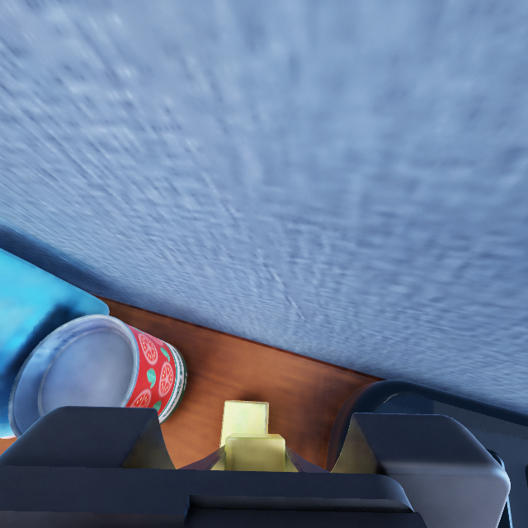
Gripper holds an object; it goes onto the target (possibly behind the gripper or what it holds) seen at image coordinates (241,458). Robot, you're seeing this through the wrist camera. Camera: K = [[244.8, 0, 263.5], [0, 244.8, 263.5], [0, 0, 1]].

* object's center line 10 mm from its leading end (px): (254, 470)
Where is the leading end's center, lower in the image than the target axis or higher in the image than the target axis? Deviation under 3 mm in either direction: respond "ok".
ok
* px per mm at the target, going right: 1.6
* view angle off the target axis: 13 degrees
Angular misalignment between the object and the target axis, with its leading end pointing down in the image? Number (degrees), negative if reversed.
3
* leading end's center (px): (255, 466)
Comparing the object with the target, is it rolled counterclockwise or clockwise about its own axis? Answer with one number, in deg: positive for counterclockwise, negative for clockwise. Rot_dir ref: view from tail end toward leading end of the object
3
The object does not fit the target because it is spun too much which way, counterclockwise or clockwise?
counterclockwise
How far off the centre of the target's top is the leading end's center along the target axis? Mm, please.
Hard to tell from nearly end-on: roughly 1 to 21 mm. A side view would help.
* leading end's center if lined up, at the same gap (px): (236, 464)
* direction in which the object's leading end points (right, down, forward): [-0.02, 0.52, 0.85]
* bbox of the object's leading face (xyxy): [226, 433, 282, 505]
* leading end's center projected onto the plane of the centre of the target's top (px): (257, 459)
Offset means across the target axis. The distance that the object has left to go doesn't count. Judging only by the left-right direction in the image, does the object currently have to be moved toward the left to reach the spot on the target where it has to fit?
Yes
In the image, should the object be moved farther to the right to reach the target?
No
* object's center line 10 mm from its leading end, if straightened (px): (253, 471)
